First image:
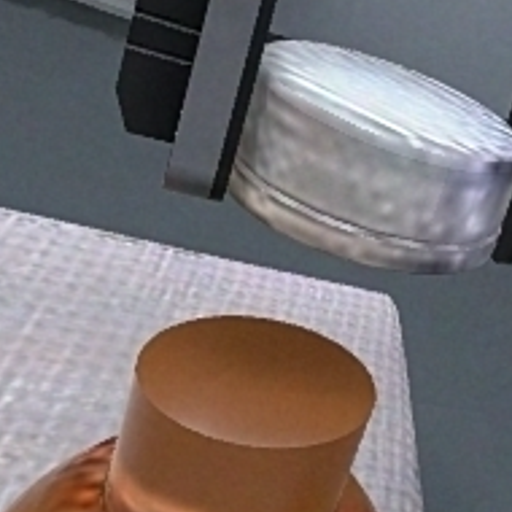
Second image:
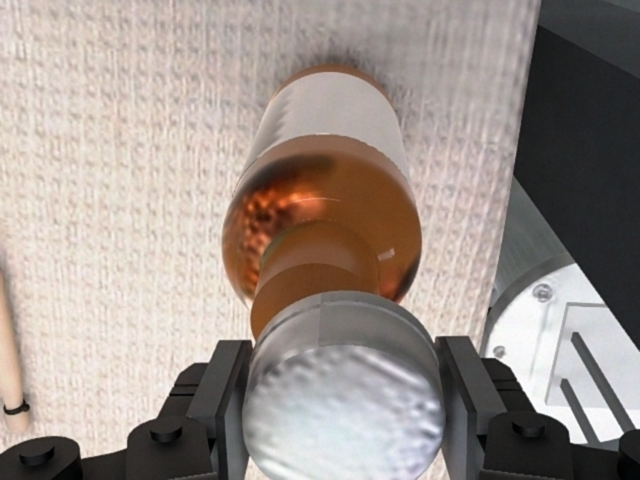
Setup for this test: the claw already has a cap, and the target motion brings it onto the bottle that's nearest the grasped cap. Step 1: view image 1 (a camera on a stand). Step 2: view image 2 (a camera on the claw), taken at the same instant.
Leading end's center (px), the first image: (367, 206)
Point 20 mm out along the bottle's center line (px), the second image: (315, 366)
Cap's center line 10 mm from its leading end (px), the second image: (345, 401)
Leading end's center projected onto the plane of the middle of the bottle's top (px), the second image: (341, 302)
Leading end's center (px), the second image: (344, 372)
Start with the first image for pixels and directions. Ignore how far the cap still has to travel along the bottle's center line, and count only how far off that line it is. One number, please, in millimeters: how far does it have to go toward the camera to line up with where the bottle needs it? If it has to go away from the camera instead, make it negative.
+7 mm
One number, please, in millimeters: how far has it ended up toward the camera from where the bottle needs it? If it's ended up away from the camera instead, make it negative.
-7 mm
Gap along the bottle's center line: 31 mm
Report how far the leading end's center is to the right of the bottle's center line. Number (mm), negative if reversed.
5
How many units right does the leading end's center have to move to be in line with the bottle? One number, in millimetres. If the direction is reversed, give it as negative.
-5
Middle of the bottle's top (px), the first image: (265, 376)
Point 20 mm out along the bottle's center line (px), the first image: (303, 272)
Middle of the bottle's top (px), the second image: (315, 322)
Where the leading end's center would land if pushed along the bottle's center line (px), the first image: (309, 360)
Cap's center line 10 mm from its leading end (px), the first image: (387, 151)
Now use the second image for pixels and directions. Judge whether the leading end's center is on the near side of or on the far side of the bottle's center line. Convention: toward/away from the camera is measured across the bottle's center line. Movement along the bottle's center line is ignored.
Near side
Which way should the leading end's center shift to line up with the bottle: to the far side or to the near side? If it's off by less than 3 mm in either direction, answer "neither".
Far side
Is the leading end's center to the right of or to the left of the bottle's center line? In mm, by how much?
Right, 7 mm
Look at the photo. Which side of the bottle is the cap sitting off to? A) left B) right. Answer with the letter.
B
